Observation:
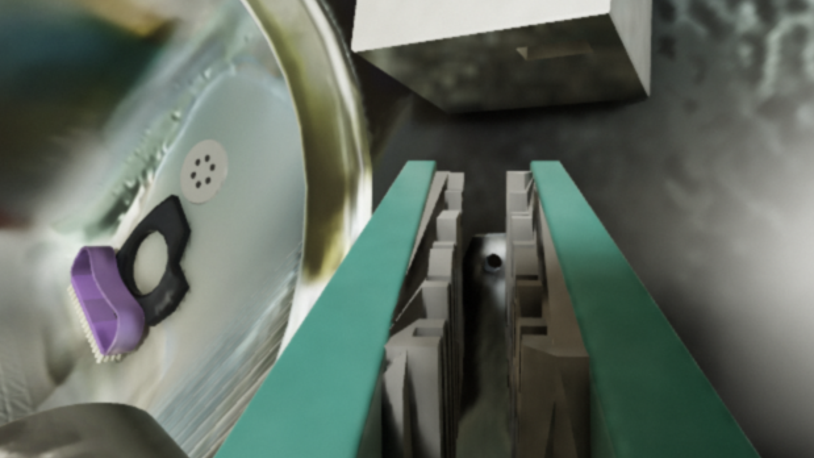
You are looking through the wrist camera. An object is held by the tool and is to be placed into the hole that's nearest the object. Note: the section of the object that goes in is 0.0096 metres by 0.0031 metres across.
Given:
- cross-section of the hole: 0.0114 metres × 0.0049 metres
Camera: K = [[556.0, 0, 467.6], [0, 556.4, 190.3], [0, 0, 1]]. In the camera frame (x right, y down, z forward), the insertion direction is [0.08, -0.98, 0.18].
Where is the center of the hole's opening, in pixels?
(554, 50)
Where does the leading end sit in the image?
(496, 233)
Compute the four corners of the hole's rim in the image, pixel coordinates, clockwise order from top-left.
(515, 48), (585, 38), (593, 52), (526, 60)
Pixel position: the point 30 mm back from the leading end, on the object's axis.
(482, 430)
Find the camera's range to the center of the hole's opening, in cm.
9.3 cm
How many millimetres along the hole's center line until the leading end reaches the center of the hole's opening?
30.3 mm
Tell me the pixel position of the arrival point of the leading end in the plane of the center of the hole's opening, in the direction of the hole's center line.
(509, 41)
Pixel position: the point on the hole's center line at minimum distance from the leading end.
(544, 238)
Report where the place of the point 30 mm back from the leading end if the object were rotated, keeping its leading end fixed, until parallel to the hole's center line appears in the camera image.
(481, 449)
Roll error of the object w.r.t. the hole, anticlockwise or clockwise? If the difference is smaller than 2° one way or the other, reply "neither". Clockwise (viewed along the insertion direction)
Clockwise
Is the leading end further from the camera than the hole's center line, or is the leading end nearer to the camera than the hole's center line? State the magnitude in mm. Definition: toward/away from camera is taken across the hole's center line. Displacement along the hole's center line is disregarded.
Nearer, 2.5 mm
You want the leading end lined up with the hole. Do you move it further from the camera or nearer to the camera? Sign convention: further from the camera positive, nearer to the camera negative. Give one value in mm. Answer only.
2.5
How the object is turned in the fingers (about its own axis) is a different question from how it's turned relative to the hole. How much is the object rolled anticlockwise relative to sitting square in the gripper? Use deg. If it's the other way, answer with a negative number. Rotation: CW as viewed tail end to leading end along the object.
13
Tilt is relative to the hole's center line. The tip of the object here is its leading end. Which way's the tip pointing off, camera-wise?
Toward the camera.
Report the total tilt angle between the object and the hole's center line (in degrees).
14°
